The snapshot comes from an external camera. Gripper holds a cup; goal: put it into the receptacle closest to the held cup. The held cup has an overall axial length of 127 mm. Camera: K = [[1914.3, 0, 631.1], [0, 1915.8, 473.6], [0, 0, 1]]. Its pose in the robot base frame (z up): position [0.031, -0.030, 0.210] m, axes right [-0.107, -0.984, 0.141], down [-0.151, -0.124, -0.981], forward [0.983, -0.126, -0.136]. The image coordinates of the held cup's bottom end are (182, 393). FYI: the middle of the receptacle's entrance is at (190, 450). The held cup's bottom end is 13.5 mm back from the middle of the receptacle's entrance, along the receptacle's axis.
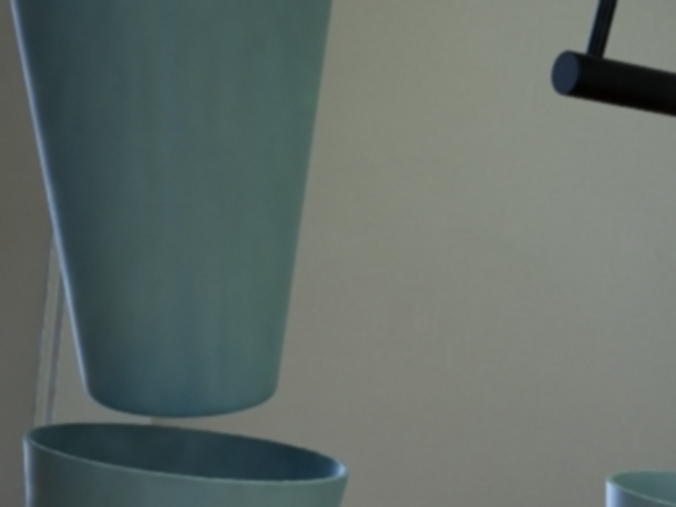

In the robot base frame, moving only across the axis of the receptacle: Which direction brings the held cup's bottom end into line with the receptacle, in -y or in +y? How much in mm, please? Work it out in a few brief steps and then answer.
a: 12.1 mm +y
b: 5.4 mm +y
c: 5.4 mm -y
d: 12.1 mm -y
Move right ≈ 3.9 mm, along [0.10, -0.99, 0.00]
Move away from the camera ≈ -15.7 mm, along [0.99, 0.10, 0.00]
y: 3.9 × -0.99 + -15.7 × 0.1 = -5.4 mm
Answer: c

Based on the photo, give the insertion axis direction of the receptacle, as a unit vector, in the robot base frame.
[0.00, 0.00, -1.00]

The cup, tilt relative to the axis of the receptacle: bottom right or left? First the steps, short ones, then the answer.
Bottom at (182, 393)
50 mm back along its center line: (178, 218)
If it were straight, that would be at (201, 216)
The difference has a component of 22.8 px left
At about 3.73 px/mm, that's 22.8 / 3.73 = 6.1 mm
Its tail end leans asin(6.1 / 50) = 7° that way, so its bottom points right
Answer: right

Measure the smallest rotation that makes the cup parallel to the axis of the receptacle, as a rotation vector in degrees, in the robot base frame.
[6, 9, 0]

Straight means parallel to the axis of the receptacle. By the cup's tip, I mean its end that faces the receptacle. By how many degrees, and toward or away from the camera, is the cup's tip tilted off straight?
9 degrees, away from the camera.

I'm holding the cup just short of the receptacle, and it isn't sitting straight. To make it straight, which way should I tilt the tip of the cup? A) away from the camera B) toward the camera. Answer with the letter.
B

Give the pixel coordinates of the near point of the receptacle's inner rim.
(188, 476)

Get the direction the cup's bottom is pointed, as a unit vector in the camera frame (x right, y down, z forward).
[-0.05, 0.95, 0.31]

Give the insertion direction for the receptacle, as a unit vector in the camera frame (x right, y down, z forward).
[-0.14, 0.98, 0.14]

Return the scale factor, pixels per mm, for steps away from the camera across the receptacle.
0.6

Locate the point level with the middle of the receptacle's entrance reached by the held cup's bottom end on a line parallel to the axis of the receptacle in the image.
(177, 440)
